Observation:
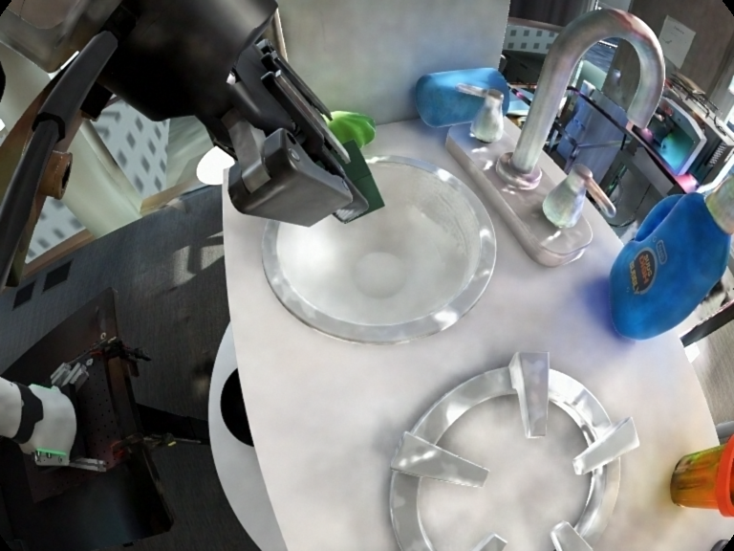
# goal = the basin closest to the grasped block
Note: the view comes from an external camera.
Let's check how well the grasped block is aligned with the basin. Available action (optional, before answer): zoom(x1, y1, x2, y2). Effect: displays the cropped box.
zoom(220, 0, 600, 380)
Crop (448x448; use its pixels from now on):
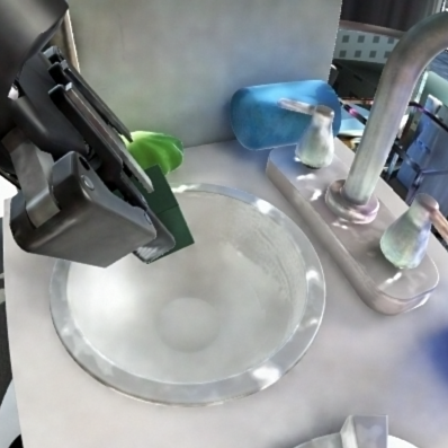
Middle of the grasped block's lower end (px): (161, 231)
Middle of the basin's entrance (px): (187, 266)
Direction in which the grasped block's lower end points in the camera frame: [0.28, 0.35, 0.89]
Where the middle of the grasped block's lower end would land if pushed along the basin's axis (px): (162, 240)
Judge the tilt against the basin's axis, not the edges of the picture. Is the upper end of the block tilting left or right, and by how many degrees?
Left, 14 degrees
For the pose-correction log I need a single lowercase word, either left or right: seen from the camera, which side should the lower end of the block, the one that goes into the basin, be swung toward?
left
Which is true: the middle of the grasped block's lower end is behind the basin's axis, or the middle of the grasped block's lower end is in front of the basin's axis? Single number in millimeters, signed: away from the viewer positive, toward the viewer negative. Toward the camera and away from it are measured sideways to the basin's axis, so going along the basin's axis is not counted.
23
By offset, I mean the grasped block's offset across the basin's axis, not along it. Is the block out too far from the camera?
Yes
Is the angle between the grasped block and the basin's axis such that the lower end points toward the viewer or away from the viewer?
Away
